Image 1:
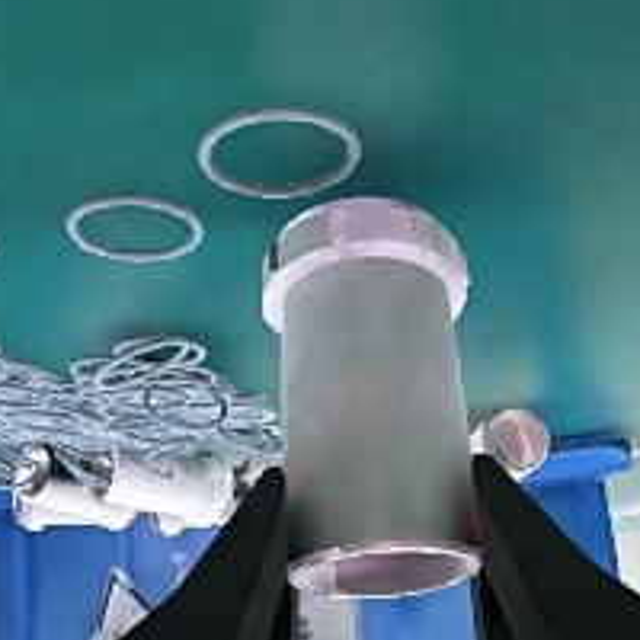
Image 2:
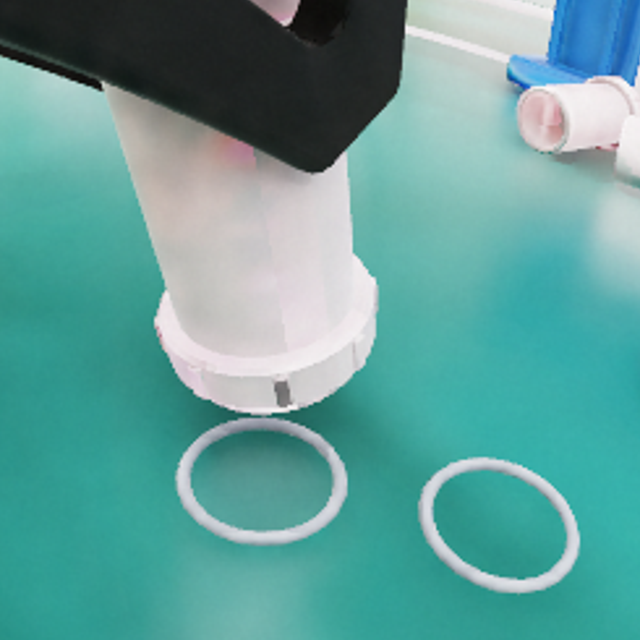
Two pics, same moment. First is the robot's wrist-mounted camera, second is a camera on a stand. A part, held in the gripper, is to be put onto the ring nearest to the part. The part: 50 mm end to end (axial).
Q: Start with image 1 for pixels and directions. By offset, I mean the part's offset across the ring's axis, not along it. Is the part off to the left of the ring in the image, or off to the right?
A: It's off to the right.
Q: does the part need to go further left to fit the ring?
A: yes
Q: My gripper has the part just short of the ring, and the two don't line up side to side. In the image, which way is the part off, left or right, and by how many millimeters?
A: Right, 11.4 mm
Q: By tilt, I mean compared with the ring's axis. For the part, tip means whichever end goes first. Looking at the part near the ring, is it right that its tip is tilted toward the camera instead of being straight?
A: No
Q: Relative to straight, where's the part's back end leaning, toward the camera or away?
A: It's leaning toward the camera.
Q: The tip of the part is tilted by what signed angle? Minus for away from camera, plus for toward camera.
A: -13°
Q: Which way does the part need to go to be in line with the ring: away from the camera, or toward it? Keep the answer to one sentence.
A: It needs to go toward the camera.
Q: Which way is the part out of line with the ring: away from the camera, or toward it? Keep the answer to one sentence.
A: It is out of line away from the camera.
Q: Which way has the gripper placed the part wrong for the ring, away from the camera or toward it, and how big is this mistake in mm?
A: Away from the camera, 10.8 mm.
